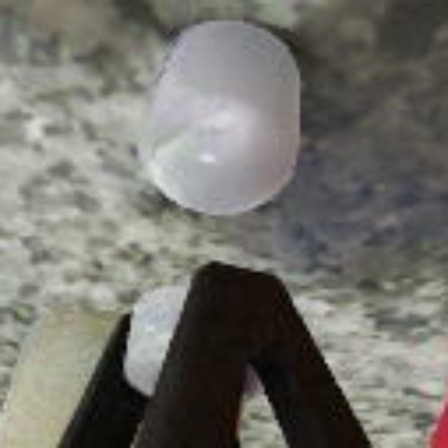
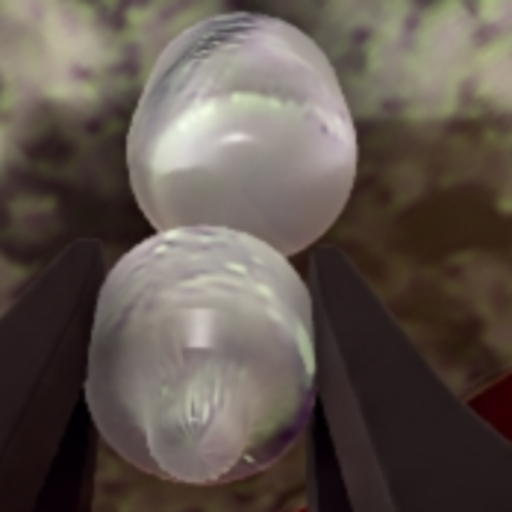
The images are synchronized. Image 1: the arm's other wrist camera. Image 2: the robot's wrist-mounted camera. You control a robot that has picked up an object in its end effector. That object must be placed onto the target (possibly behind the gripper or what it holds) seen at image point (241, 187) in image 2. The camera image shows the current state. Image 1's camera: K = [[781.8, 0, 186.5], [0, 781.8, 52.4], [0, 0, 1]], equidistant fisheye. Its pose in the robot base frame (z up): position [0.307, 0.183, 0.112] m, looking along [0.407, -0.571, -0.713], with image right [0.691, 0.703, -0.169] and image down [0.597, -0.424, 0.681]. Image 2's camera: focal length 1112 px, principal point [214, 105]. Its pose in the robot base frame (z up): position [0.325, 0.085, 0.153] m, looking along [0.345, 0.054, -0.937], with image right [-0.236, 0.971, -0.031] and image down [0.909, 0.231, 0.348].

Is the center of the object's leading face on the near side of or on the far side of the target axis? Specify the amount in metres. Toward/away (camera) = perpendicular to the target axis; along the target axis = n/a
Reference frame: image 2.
0.0054 m to the far side
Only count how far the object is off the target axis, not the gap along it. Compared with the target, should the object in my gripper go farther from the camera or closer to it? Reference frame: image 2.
It should go closer to the camera.
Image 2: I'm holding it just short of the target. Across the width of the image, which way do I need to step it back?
To the right.
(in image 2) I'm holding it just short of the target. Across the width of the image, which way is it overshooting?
To the left.
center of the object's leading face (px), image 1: [203, 314]
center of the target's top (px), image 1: [208, 190]
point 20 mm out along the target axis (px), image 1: [189, 288]
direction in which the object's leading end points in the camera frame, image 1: [0.15, -0.69, 0.71]
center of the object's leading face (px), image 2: [204, 318]
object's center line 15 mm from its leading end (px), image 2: [198, 407]
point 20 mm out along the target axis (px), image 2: [239, 268]
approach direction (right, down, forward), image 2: [0.03, -0.35, 0.94]
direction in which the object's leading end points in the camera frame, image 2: [0.03, -0.37, 0.93]
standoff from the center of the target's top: 0.0215 m
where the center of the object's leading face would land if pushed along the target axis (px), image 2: [211, 226]
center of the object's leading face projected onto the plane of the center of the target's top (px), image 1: [222, 211]
